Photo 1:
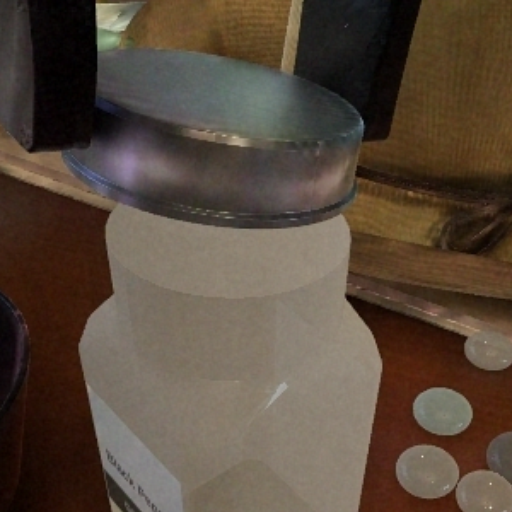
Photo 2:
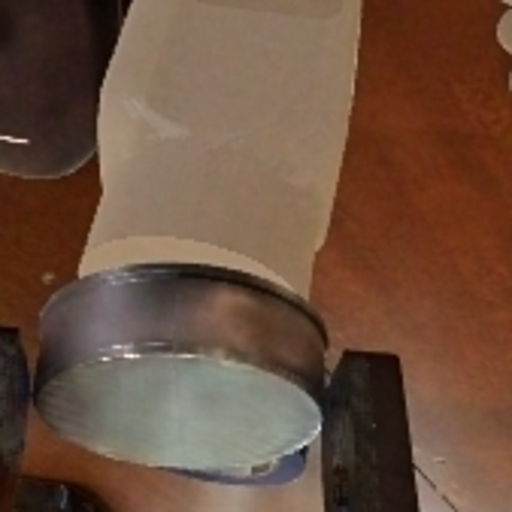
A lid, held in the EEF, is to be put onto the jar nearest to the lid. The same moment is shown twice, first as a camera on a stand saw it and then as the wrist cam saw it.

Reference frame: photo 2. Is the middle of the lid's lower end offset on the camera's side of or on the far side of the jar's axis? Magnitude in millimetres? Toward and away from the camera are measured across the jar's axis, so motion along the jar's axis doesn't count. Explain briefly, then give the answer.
Photo 2: leading end at (183, 337), jar at (190, 301)
Photo 1: leading end at (218, 167), jar at (233, 227)
Let g be the gap along the axis, d the offset away from photo 2's camera, and s the offset to the right in photo 2
s ≈ 0.2 mm
In photo 2 it looks 5.4 mm out along the axis: 0.9 g + 0.44 d = 5.4
In photo 1 it looks 9.3 mm out along the axis: 0.86 g - 0.46 d + 0.24 s = 9.3
Solving: g = 8.3 mm, d = -4.6 mm
Answer: 4.6 mm to the camera's side

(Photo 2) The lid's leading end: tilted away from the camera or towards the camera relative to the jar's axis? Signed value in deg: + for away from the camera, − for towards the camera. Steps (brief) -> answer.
Leading end at (183, 337)
10 mm back along its center line: (178, 403)
If it were straight, that would be at (168, 402)
The difference has a component of 1.0 px towards the camera
At about 2.54 px/mm, that's 1.0 / 2.54 = 0.4 mm
Its rear end leans asin(0.4 / 10) = 2° that way, so its leading end points away from the camera
Answer: 2
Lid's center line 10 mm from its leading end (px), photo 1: (223, 103)
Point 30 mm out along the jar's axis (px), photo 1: (226, 33)
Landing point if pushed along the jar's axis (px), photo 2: (194, 288)
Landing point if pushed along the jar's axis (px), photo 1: (220, 213)

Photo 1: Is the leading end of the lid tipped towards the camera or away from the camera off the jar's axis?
Towards

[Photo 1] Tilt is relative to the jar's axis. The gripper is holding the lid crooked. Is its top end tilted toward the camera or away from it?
away
